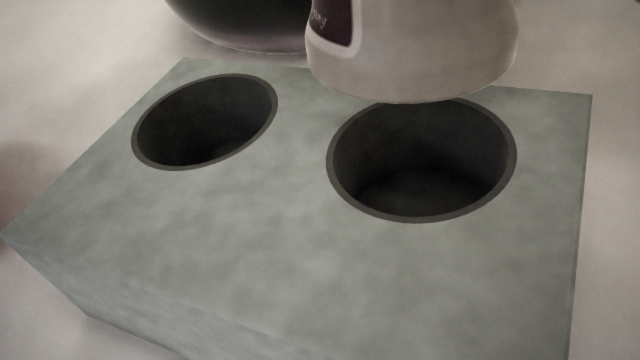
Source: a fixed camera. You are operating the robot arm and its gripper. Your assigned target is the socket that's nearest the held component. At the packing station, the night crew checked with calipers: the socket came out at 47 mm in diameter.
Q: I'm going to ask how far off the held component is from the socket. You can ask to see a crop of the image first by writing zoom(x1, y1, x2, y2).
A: zoom(250, 0, 570, 320)
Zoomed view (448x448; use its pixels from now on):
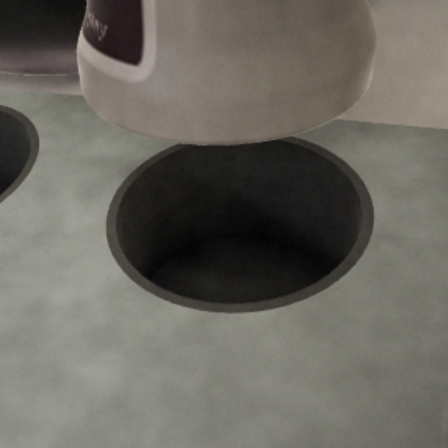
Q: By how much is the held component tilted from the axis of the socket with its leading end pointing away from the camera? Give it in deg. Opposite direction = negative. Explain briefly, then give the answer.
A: If it were straight, the held component would be seen about 58° from end-on
It's seen about 65° from end-on
Its back end leans 65 - 58 = 7° away from the camera, so its leading end points toward the camera
Answer: -7
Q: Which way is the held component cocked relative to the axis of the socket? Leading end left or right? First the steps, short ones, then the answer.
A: Leading end at (220,76)
10 mm back along its center line: (222,15)
If it were straight, that would be at (218,18)
The difference has a component of 4.4 px right
At about 6.71 px/mm, that's 4.4 / 6.71 = 0.7 mm
Its back end leans asin(0.7 / 10) = 4° that way, so its leading end points left
Answer: Left
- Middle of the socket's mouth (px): (234,210)
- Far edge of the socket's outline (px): (230,137)
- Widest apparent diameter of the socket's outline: 246 px
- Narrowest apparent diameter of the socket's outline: 166 px
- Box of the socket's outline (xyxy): [116, 136, 361, 303]
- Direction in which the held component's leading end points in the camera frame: [0.10, 0.77, 0.63]
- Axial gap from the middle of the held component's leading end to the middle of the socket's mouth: 30.0 mm
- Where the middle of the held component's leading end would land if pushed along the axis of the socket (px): (227,211)
